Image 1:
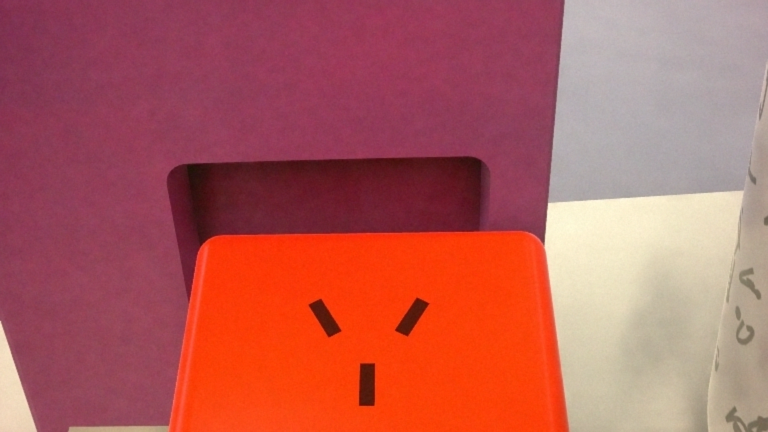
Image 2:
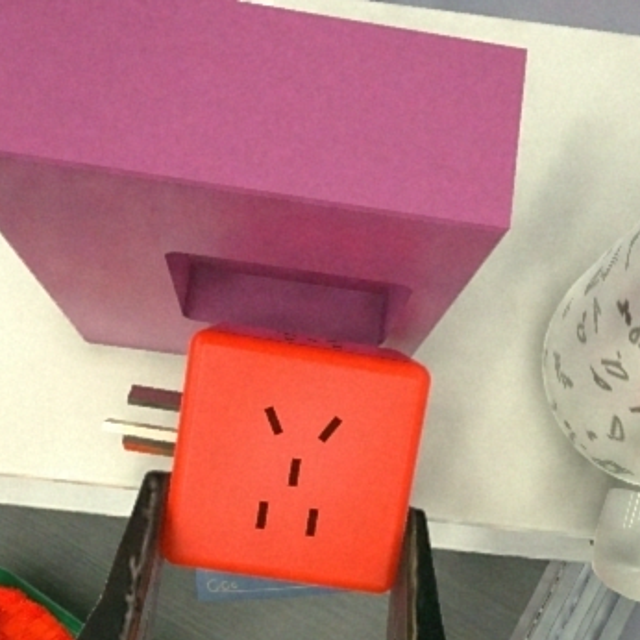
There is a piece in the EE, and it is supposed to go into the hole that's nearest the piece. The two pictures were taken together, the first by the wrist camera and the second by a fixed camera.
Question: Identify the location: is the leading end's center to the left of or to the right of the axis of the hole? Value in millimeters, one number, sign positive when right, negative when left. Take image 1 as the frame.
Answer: 8
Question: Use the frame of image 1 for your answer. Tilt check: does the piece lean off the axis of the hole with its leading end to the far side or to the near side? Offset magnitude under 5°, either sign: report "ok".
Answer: Near side
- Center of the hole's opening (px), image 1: (336, 288)
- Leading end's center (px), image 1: (376, 316)
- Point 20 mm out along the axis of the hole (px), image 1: (332, 353)
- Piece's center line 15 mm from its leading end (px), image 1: (375, 383)
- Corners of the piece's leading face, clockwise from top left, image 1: (204, 229), (538, 224), (512, 385), (251, 388)
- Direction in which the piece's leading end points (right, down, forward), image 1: [0.01, -0.78, 0.63]
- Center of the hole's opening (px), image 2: (286, 304)
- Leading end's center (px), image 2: (312, 339)
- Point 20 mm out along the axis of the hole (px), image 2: (277, 375)
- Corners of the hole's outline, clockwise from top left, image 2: (162, 249), (416, 286), (381, 347), (183, 319)
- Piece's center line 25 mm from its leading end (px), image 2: (298, 428)
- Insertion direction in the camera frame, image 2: [0.12, -0.98, 0.14]
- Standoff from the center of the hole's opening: 9 mm
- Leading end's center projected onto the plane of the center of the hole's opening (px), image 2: (316, 309)
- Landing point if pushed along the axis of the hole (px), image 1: (376, 289)
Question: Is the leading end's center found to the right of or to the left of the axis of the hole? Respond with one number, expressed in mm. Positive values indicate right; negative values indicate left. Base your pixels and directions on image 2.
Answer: 8
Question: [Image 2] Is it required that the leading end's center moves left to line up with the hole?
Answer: Yes
